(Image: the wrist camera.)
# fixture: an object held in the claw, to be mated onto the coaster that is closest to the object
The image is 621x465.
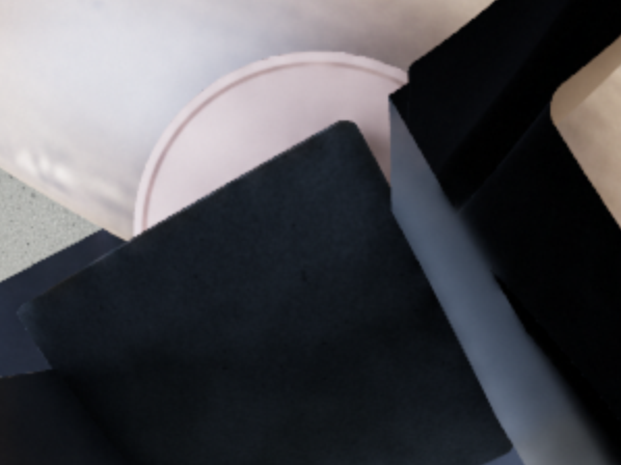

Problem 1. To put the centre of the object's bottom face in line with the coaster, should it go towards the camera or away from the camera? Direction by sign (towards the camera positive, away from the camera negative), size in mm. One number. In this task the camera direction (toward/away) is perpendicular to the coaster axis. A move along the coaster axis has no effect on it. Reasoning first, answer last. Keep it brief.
Leading end at (294, 272), coaster at (317, 250)
Gap along the axis ≈ 4.6 mm
Pushed straight on, it lands at (296, 265)
Its miss has a component of 18.3 px away from the camera
Scale that way ≈ 3.85 px/mm
Offset = 18.3 / 3.85 = 4.8 mm
Answer: +4.8
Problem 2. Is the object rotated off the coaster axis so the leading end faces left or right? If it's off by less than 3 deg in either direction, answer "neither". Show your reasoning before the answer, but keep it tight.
Leading end at (294, 272)
50 mm back along its center line: (260, 400)
If it were straight, that would be at (266, 401)
The difference has a component of 6.2 px left
At about 7.71 px/mm, that's 6.2 / 7.71 = 0.8 mm
Its back end leans asin(0.8 / 50) = 1° that way, so its leading end points right
Answer: neither
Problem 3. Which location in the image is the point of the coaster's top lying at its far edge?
(293, 397)
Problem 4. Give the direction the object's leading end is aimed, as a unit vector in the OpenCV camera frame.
[0.07, -0.12, 0.99]
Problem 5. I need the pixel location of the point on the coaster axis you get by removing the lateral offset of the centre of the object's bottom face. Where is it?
(316, 256)
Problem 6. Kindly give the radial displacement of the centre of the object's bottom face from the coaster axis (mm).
6.6 mm
